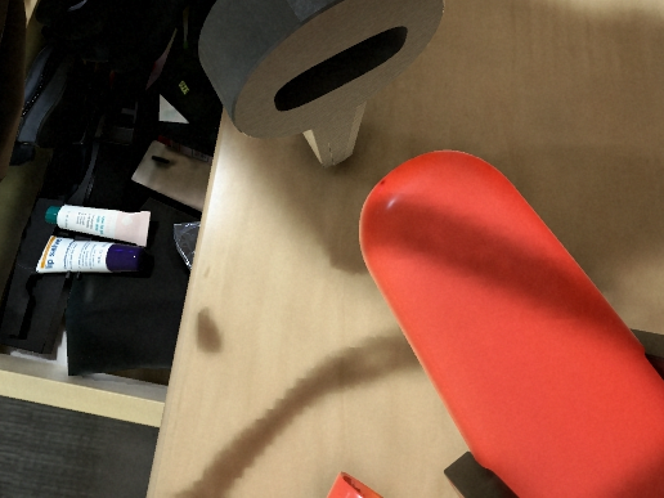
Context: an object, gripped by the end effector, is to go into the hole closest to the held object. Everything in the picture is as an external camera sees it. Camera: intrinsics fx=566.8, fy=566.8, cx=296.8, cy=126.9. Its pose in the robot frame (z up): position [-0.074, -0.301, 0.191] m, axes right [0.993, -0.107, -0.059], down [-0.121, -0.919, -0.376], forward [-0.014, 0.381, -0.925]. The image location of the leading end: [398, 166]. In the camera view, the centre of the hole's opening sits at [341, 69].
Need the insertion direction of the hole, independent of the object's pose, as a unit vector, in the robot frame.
[-0.38, 0.93, 0.00]

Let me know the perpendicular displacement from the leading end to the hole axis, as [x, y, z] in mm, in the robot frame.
[0.9, 0.4, 1.6]

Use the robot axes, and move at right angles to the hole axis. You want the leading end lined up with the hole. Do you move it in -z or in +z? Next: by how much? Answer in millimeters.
2 mm +z

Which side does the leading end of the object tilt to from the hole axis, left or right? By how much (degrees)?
0.8° left

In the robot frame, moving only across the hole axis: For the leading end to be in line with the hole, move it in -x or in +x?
+x

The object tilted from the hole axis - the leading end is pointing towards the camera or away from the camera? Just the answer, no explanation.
towards

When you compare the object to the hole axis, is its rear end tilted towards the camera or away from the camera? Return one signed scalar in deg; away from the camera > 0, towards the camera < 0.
8.5

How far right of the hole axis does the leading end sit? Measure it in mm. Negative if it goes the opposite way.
-1

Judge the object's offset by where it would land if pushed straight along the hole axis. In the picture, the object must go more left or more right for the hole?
More right
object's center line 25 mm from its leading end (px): [464, 264]
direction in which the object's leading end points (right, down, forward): [-0.52, -0.82, 0.22]
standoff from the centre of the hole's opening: 27 mm
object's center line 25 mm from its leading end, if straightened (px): [463, 266]
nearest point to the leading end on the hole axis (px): [402, 162]
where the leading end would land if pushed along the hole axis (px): [338, 74]
